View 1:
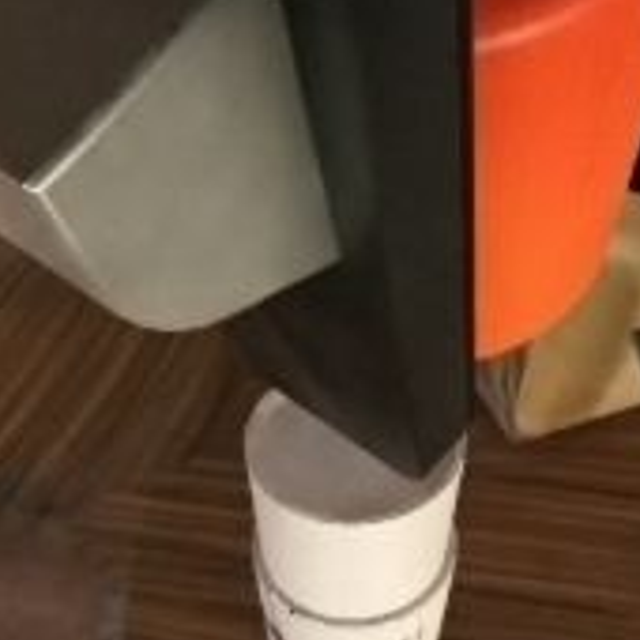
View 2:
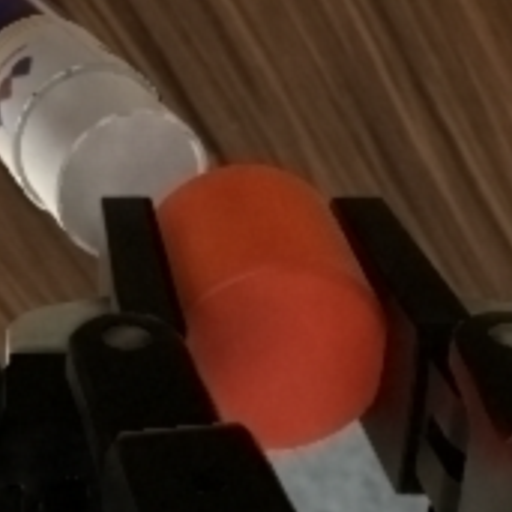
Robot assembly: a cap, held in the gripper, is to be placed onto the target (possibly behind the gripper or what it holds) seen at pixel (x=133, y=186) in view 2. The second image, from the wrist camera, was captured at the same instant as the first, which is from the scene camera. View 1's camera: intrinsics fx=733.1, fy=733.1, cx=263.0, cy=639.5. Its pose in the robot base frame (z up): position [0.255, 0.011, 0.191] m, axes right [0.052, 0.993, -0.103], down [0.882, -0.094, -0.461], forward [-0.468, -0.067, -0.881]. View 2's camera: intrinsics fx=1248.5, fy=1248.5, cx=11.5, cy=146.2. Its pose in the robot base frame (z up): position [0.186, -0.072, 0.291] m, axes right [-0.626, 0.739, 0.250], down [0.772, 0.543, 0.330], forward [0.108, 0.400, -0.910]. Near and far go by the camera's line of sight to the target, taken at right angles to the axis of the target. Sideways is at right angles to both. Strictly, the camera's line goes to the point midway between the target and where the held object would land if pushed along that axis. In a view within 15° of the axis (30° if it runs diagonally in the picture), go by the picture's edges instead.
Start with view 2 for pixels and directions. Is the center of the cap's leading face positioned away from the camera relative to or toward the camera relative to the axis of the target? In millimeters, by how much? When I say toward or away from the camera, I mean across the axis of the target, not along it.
Away, 7 mm
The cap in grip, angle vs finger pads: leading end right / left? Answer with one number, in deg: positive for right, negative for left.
-1.1
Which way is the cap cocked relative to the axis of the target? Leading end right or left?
Right
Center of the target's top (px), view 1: x=353, y=435
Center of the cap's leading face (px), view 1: x=440, y=228
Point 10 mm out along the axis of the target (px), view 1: x=354, y=361
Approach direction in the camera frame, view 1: [0.10, 0.46, 0.88]
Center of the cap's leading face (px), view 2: x=238, y=253
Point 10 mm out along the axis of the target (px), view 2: x=157, y=212
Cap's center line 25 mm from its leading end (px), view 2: x=278, y=362
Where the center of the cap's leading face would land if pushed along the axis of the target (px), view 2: x=181, y=197
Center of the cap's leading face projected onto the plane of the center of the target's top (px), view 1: x=419, y=407
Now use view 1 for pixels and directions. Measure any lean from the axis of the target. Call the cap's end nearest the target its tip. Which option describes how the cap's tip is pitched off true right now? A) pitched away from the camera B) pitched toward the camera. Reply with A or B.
A
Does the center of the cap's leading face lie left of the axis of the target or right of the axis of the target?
Right
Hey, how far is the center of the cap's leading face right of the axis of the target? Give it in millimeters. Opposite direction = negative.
7
